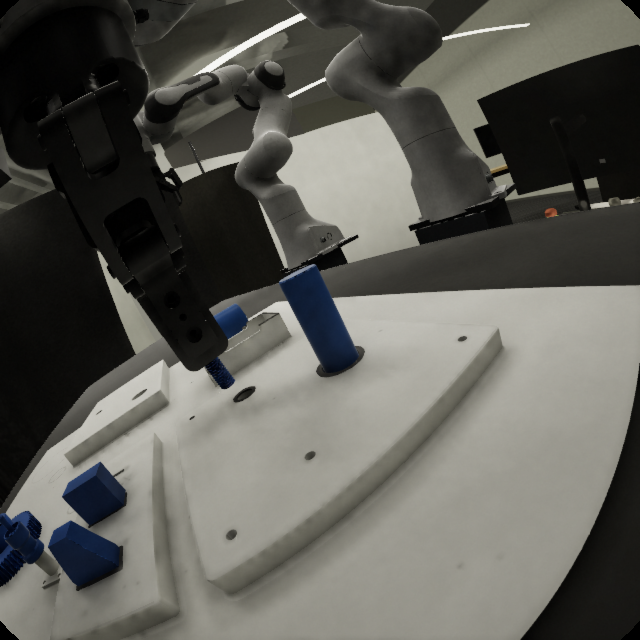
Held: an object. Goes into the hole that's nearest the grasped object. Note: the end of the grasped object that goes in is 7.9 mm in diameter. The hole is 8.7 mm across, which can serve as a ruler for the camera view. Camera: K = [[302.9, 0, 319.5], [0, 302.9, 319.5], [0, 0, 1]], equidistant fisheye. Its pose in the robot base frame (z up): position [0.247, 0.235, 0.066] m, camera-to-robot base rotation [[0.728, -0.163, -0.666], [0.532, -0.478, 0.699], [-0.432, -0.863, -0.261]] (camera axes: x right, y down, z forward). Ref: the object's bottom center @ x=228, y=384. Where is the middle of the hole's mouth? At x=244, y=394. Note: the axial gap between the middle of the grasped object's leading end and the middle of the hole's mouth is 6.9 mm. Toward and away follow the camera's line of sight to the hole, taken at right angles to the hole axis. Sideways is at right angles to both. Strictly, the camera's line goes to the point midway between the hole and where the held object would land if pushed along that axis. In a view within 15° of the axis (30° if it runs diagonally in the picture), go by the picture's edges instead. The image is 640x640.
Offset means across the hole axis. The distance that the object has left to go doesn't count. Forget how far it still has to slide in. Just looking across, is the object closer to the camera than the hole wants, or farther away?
farther away

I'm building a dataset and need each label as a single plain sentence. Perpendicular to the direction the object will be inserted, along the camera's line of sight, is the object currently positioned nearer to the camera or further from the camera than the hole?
It is positioned further from the camera.

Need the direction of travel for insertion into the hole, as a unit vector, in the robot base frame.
[0.00, 0.00, -1.00]

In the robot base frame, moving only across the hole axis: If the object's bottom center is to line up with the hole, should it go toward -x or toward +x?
+x

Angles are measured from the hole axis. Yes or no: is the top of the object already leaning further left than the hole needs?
yes

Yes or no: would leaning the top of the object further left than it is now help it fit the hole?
no

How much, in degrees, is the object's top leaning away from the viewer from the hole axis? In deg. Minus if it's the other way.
-5.0

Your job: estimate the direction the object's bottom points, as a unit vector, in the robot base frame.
[-0.05, 0.11, -0.99]

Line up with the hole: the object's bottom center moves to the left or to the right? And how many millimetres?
Right, 4.0 mm

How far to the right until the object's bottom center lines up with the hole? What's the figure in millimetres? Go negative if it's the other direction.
4.0

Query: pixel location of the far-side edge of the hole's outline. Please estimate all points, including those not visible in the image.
x=242, y=391

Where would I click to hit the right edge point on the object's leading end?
x=234, y=379

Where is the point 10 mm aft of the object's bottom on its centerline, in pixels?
x=216, y=368

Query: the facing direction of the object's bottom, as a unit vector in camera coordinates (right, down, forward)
[0.45, 0.81, 0.37]

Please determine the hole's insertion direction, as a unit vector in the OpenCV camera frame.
[0.43, 0.86, 0.26]

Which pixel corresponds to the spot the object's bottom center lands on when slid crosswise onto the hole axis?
x=236, y=382

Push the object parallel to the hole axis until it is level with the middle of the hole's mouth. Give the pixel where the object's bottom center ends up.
x=235, y=395
